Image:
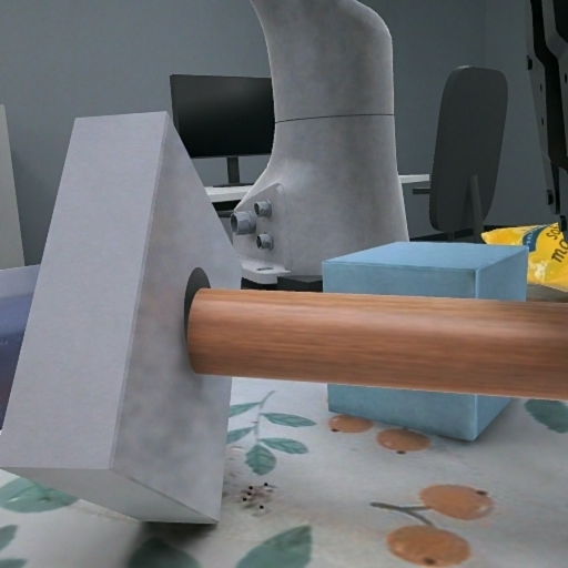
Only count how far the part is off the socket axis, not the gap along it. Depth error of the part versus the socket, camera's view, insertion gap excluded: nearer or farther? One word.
nearer

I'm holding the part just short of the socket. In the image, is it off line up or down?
down

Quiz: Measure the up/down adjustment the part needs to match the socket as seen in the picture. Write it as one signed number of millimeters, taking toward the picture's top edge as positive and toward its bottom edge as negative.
+4.2 mm

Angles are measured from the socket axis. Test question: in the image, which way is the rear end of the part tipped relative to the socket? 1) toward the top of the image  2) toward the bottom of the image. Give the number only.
2
